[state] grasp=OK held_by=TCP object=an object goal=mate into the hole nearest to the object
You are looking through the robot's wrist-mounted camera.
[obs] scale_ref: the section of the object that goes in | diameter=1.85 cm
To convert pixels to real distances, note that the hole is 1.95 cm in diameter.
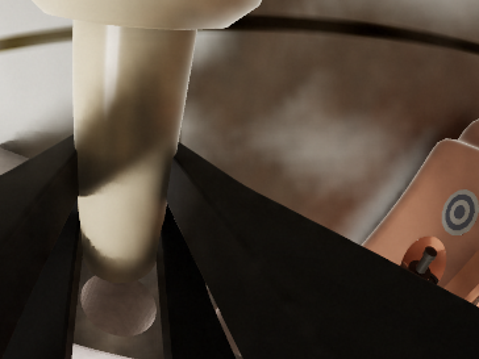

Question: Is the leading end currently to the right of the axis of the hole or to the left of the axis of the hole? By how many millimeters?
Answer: Left, 4.8 mm

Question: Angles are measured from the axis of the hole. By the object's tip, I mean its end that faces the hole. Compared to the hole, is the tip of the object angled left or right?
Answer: Right.

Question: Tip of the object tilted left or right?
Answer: Right

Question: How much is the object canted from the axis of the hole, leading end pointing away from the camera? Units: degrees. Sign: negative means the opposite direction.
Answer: 5

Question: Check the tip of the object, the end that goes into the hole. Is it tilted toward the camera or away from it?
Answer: Away from it

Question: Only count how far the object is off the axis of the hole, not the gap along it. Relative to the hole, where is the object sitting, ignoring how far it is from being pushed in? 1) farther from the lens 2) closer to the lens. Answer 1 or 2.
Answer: 1

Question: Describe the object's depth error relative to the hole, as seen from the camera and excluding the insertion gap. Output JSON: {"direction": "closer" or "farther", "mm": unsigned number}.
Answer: {"direction": "farther", "mm": 3.9}

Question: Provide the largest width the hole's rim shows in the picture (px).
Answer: 78 px

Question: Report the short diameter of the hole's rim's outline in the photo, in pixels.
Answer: 61 px

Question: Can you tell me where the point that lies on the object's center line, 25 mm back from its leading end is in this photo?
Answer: (124, 167)

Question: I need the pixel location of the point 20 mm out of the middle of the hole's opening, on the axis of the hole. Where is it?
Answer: (145, 253)

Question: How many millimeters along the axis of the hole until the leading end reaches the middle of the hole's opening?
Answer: 11.6 mm

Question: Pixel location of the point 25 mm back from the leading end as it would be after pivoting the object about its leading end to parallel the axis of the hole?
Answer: (156, 172)

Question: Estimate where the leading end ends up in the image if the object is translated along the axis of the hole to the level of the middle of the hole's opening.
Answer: (107, 283)
